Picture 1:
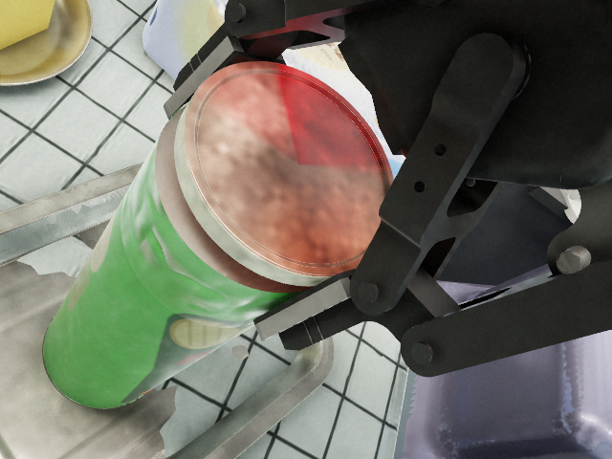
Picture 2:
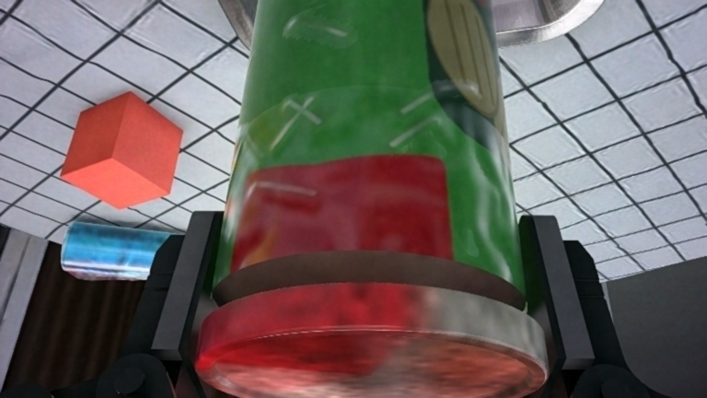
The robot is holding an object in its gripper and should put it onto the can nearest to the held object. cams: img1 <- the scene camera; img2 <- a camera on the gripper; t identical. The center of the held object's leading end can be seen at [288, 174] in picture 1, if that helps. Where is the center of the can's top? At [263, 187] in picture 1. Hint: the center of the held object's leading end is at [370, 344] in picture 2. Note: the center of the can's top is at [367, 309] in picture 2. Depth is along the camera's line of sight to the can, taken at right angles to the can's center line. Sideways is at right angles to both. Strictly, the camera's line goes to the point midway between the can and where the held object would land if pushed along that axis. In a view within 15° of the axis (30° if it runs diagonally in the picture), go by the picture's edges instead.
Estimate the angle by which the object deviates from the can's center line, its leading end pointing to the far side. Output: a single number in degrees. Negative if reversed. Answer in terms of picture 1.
0
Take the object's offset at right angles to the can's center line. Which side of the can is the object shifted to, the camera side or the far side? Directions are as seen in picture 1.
The far side, 2.8 mm.
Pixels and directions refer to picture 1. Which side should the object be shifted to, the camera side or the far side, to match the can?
The camera side, 2.8 mm.
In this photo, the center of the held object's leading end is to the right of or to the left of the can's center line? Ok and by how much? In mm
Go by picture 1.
right, 2.3 mm
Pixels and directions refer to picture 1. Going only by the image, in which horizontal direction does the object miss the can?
Rightward
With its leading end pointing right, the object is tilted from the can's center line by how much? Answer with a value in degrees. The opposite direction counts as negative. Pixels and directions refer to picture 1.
0
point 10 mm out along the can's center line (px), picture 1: [279, 171]
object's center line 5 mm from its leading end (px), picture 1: [296, 166]
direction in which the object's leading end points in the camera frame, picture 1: [-0.51, 0.40, 0.76]
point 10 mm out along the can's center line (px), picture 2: [366, 355]
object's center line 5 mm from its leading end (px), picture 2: [370, 369]
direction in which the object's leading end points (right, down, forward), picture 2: [0.03, -0.87, 0.50]
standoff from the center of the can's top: 8.8 mm
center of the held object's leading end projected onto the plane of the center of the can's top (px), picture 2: [371, 303]
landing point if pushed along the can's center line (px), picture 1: [274, 188]
